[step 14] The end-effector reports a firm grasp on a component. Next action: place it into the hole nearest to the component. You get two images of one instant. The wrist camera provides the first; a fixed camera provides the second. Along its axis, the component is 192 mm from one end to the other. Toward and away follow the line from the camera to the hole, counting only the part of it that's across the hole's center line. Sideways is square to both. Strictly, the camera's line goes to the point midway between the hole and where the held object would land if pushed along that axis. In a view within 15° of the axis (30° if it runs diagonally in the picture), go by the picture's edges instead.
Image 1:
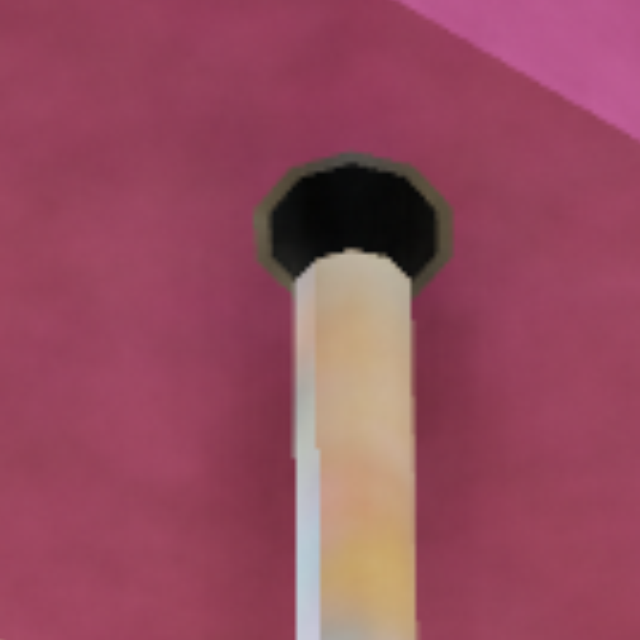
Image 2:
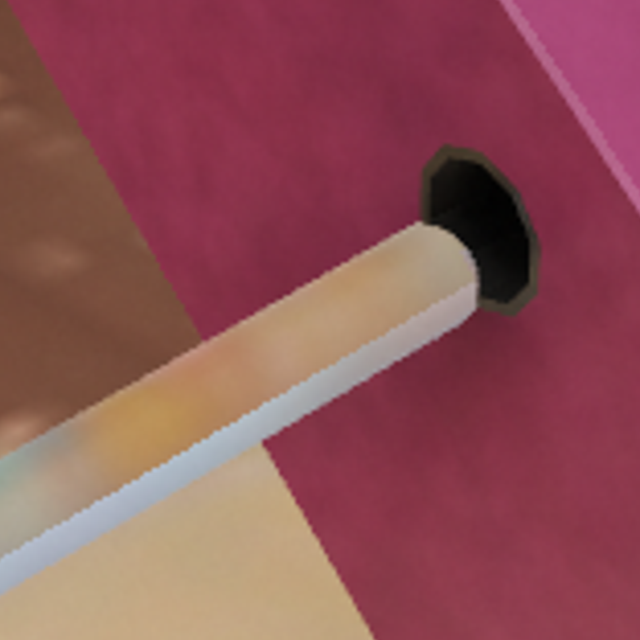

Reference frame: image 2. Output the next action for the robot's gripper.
Swing the component's back end 5° up in the image and 4° toward the camera, pivoting on its leading end. Shift the component 1.2 mm up in the image and 1.1 mm toward the camera. Then slide it straight in.
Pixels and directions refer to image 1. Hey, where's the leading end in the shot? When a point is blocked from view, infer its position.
[352, 272]
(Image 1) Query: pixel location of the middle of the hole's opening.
[353, 233]
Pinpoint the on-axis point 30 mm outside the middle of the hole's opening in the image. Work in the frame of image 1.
[353, 609]
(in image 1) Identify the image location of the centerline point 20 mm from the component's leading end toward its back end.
[355, 546]
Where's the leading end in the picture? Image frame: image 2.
[460, 259]
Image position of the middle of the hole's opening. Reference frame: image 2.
[478, 230]
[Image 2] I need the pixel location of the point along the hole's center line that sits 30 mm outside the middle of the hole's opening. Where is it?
[65, 417]
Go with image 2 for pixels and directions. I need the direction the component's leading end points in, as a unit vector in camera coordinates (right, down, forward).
[0.79, -0.36, 0.50]
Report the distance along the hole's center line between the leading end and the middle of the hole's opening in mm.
1.3 mm
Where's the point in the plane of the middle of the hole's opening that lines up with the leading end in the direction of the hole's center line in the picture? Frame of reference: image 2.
[476, 252]
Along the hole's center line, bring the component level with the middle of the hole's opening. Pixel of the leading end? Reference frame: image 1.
[352, 257]
